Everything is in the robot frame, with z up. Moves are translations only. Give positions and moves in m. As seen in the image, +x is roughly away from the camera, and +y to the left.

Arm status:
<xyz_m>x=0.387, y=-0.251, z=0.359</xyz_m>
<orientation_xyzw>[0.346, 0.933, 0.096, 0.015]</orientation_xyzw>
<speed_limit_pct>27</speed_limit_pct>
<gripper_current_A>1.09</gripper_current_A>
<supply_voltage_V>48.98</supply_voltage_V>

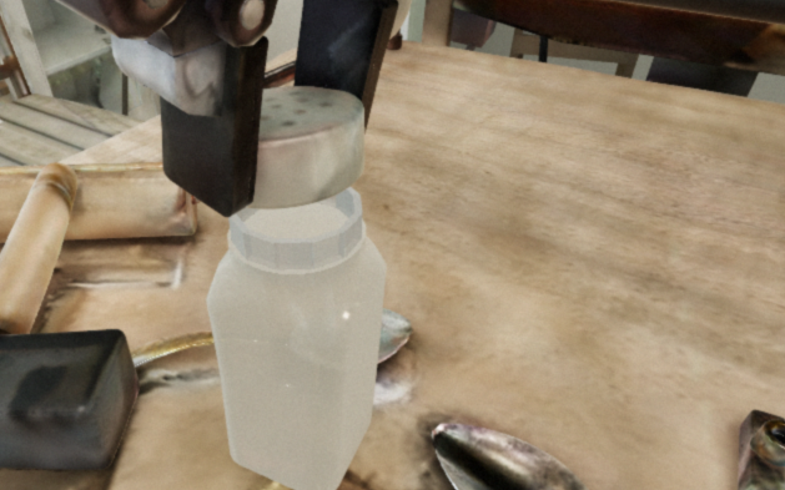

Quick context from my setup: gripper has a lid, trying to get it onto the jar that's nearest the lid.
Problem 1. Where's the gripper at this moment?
x=0.387, y=-0.251, z=0.359
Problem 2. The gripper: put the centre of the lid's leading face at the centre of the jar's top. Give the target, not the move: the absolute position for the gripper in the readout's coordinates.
x=0.388, y=-0.253, z=0.349
